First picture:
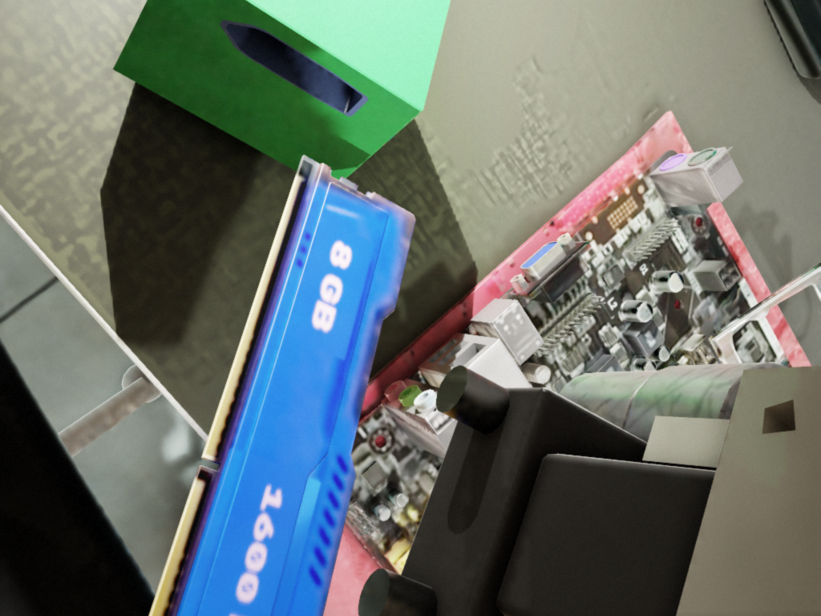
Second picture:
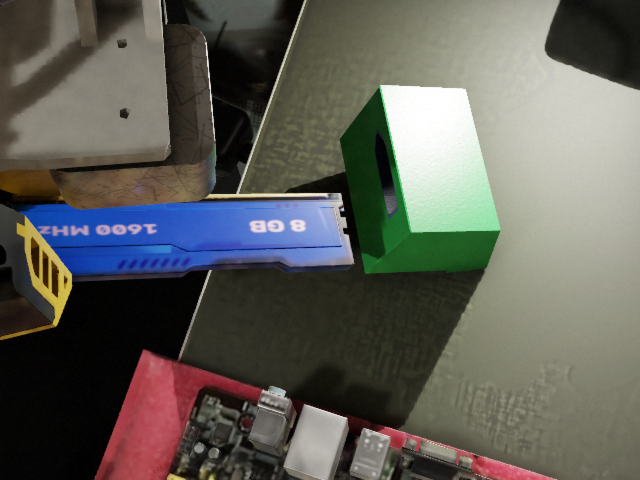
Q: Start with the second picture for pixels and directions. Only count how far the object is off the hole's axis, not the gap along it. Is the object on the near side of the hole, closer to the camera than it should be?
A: Yes
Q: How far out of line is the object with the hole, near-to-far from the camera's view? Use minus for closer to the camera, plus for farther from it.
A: -10 mm
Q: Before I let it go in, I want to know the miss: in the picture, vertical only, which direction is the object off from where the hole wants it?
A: Down
